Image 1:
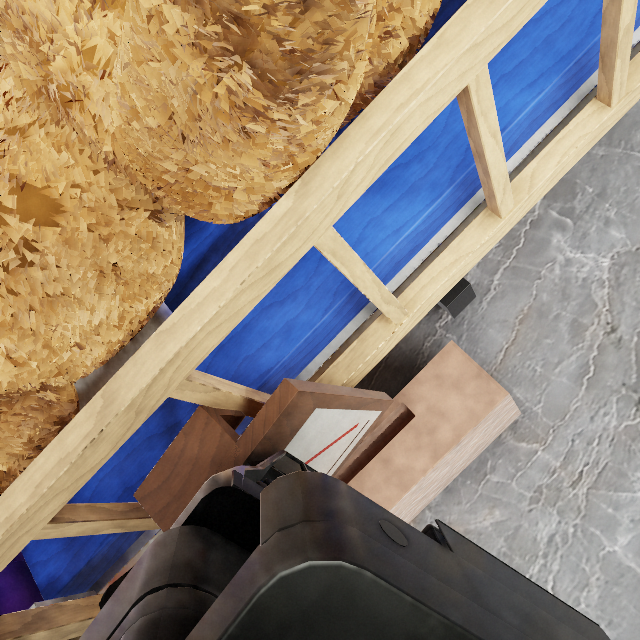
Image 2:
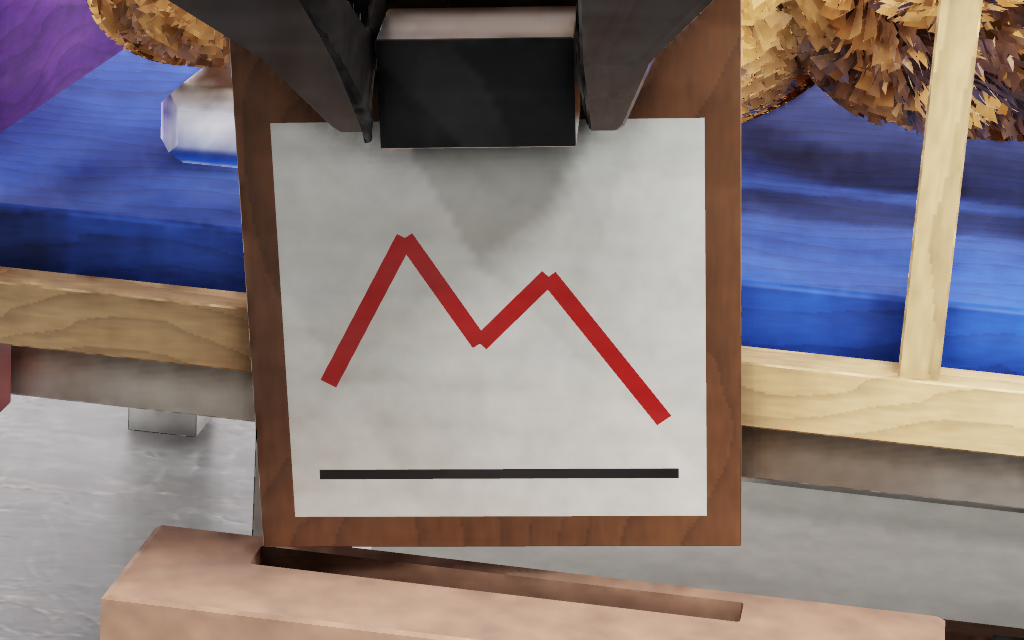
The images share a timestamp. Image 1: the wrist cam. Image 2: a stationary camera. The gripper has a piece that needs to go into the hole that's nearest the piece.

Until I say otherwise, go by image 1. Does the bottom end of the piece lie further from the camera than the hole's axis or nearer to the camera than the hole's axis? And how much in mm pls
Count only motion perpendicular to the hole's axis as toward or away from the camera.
Further, 2.0 mm
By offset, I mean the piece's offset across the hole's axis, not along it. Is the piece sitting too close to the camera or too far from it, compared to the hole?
Too far
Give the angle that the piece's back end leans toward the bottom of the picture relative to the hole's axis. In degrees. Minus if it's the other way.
6.4
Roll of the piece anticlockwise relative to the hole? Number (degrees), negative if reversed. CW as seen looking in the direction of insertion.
5.5
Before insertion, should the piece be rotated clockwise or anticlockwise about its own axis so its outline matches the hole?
Clockwise
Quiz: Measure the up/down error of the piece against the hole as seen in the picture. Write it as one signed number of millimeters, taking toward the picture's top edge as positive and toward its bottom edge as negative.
+2.0 mm
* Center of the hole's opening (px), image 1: (341,476)
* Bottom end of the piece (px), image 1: (331,469)
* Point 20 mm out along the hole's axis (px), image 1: (321,474)
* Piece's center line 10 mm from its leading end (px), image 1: (321,471)
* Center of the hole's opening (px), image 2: (495,583)
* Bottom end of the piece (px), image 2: (502,540)
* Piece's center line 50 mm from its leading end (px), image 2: (491,217)
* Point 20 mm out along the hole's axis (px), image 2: (504,455)
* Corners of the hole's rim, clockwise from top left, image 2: (261,545), (743,602), (739,622), (249,563)
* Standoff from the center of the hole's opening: 5.7 mm
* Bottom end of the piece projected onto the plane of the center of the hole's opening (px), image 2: (499,576)
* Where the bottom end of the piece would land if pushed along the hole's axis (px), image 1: (336,470)
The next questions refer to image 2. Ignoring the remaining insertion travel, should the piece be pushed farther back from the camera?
No.
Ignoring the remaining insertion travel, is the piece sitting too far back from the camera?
Yes.
